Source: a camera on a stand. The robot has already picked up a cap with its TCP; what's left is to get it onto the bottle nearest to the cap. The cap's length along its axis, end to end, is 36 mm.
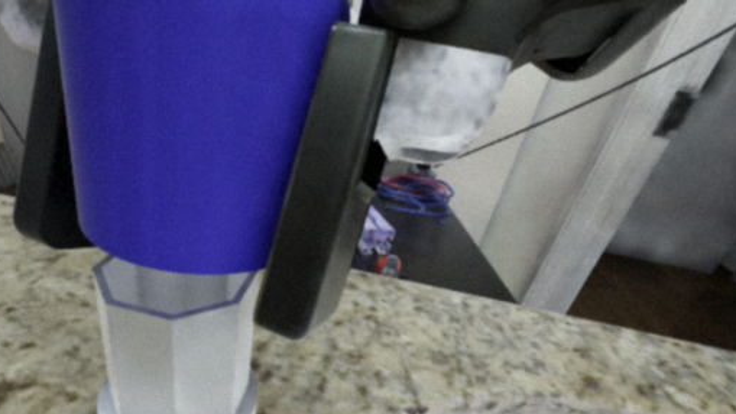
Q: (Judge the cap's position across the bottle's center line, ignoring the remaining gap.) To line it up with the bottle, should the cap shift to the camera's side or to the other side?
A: the other side

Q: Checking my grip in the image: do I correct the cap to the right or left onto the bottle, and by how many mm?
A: Left, 4.4 mm

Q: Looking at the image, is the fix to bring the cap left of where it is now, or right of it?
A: The fix is to bring it left.

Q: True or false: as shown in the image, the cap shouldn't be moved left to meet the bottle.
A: False
